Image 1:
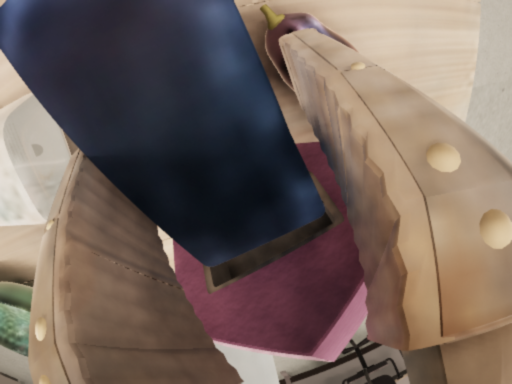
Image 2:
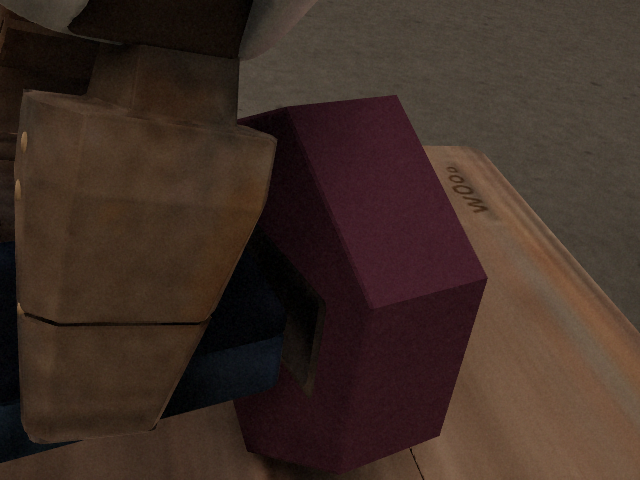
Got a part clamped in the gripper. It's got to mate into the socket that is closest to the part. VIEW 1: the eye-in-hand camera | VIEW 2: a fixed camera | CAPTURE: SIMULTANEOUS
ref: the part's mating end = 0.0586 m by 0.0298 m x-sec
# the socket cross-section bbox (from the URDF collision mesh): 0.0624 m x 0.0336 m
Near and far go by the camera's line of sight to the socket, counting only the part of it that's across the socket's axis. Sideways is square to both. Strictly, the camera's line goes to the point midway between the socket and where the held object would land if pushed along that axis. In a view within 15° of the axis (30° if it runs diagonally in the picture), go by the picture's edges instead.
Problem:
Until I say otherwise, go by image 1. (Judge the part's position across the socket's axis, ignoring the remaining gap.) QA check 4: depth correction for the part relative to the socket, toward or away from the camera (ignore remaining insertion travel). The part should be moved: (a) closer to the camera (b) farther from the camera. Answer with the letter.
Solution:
a

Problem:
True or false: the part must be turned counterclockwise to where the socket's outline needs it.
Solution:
True

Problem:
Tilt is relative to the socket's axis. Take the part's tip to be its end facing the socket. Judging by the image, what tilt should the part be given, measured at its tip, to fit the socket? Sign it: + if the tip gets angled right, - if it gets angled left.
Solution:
4°

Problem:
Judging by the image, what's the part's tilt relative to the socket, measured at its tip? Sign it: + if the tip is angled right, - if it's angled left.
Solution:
-4°

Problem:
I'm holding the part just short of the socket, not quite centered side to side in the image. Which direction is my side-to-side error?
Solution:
Rightward.

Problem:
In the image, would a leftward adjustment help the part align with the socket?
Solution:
Yes

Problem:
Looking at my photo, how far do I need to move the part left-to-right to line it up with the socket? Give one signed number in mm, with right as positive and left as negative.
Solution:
-1.8 mm
